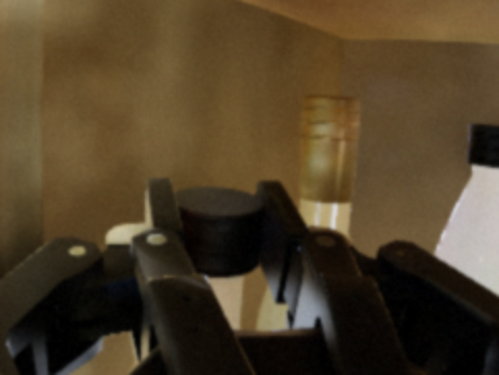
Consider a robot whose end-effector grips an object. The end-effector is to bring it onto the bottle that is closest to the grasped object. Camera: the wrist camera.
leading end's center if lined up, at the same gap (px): [205, 255]
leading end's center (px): [212, 257]
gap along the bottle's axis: 6.7 mm
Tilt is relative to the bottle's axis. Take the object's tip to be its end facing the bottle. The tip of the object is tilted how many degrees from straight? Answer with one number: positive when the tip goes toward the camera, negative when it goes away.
-8°
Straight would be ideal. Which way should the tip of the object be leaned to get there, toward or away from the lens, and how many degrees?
Toward the lens, 8°
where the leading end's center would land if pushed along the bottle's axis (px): [211, 278]
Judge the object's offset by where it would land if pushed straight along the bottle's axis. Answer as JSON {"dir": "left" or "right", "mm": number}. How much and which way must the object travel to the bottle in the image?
{"dir": "left", "mm": 2.2}
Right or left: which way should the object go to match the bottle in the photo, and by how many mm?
Left, 2.2 mm
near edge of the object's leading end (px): [211, 278]
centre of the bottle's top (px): [204, 275]
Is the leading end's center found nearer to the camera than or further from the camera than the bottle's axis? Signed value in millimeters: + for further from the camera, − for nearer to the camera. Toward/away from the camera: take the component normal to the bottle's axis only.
-2.4
